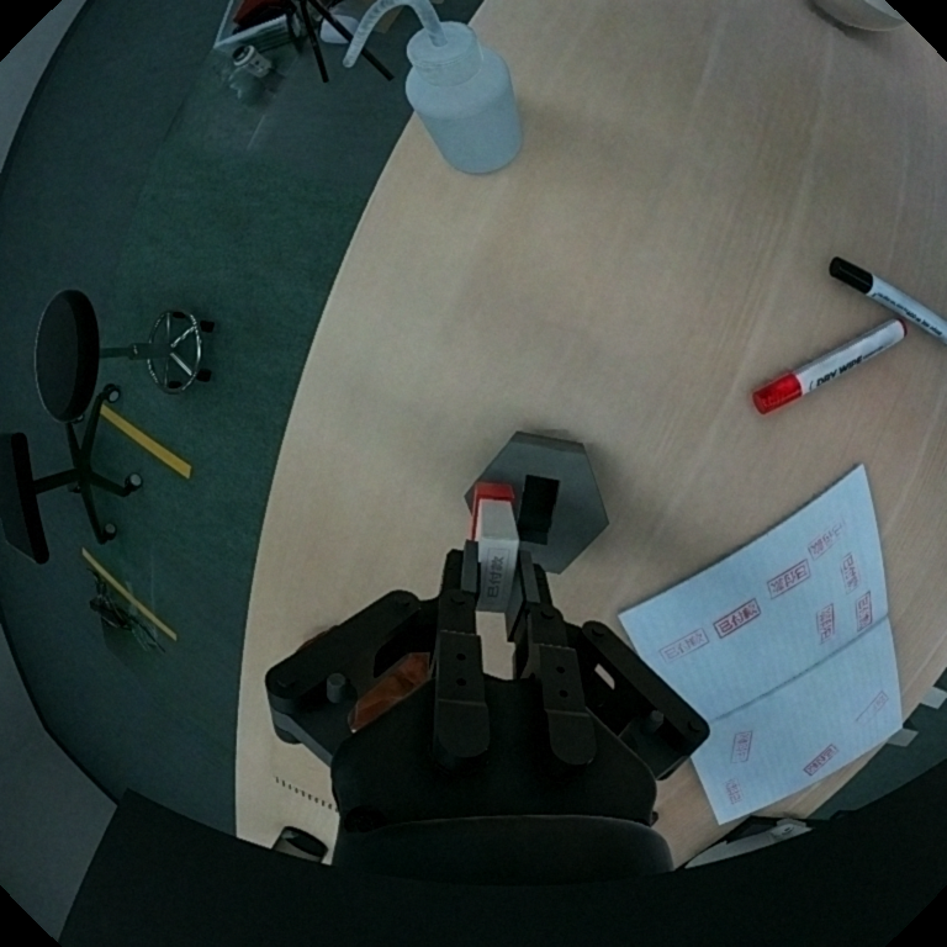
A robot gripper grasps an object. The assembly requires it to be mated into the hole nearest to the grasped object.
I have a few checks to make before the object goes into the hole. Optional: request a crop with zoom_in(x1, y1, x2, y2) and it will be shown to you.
zoom_in(370, 400, 620, 650)
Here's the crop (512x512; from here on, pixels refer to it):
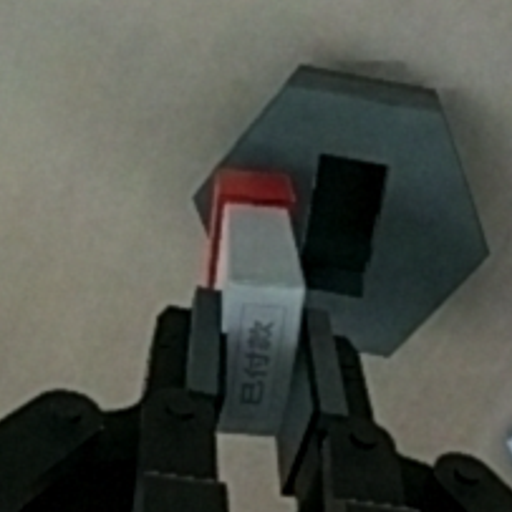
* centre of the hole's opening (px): (341, 227)
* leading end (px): (244, 240)
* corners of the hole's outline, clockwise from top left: (318, 152), (390, 165), (362, 299), (293, 285)
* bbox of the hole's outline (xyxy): [293, 152, 390, 299]
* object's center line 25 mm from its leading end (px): (248, 278)
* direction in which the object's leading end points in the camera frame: [0.00, -0.27, 0.96]
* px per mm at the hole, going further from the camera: 3.5
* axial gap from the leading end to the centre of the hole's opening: 12.9 mm
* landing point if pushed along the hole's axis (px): (251, 225)
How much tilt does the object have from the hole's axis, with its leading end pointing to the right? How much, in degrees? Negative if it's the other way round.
-11
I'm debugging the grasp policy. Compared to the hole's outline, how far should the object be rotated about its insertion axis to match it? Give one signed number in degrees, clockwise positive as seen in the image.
2°
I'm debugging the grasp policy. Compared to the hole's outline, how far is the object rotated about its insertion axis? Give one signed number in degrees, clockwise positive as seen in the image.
-2°
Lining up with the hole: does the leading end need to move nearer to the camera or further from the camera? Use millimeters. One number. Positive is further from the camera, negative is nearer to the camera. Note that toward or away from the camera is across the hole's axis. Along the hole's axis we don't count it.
-6.8
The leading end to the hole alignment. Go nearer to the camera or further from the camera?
nearer
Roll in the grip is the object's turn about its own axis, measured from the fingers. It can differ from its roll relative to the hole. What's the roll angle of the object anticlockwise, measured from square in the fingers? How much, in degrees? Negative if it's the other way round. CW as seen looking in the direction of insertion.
6
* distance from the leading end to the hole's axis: 24.7 mm
